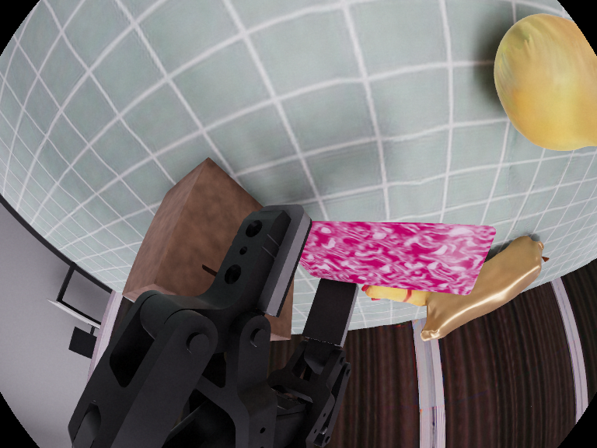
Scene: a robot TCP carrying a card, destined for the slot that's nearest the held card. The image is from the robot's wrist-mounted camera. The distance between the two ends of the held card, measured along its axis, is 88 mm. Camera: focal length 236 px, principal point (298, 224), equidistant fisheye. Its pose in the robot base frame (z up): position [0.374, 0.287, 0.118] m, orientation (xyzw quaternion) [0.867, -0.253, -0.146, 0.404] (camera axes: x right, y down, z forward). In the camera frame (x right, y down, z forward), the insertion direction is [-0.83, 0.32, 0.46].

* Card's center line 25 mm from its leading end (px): (335, 258)
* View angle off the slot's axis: 45 deg
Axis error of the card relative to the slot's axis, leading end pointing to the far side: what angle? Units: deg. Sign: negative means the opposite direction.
4
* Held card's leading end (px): (289, 253)
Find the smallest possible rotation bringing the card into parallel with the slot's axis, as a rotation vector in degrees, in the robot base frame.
[0, 19, 9]
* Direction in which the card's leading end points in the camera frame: [-0.84, -0.03, 0.54]
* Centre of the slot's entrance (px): (244, 289)
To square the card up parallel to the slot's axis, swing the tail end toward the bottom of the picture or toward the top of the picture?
Up
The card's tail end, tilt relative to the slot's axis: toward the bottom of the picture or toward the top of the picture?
Down
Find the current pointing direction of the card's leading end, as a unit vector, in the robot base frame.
[-0.93, 0.15, -0.32]
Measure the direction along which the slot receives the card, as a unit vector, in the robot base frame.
[-1.00, 0.00, 0.00]
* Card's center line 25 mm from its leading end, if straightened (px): (334, 238)
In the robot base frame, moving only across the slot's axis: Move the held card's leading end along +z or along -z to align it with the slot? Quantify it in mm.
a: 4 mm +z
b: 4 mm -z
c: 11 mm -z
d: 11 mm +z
d
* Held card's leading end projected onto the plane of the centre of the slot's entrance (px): (239, 268)
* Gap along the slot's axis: 35 mm
